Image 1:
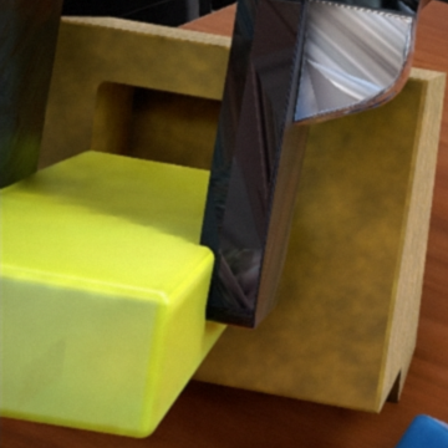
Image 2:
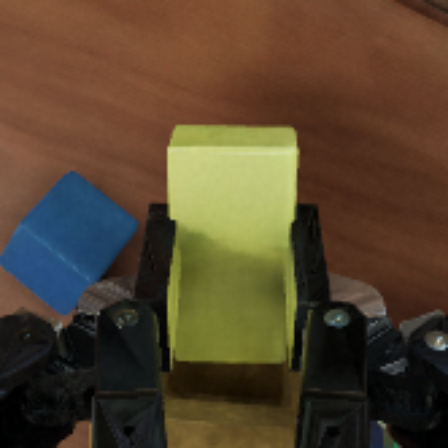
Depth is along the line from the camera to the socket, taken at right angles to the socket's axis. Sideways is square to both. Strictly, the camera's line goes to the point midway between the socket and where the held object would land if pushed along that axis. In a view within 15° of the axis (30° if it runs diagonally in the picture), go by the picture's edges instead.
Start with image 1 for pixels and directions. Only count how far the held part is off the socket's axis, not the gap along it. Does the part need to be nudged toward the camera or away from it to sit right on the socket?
Toward it
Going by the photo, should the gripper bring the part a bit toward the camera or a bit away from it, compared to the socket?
A bit toward the camera, 4.3 mm.
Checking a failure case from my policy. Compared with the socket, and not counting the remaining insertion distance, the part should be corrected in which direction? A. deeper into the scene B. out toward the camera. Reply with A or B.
B
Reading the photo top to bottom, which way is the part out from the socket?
Toward the bottom
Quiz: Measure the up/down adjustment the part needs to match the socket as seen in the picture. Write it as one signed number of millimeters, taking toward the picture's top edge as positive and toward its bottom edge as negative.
+6.7 mm
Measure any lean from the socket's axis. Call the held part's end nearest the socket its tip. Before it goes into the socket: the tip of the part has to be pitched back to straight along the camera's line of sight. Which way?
Toward the lens
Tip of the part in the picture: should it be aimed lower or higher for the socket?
lower
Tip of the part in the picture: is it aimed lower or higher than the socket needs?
higher
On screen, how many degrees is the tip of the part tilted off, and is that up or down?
4°, up
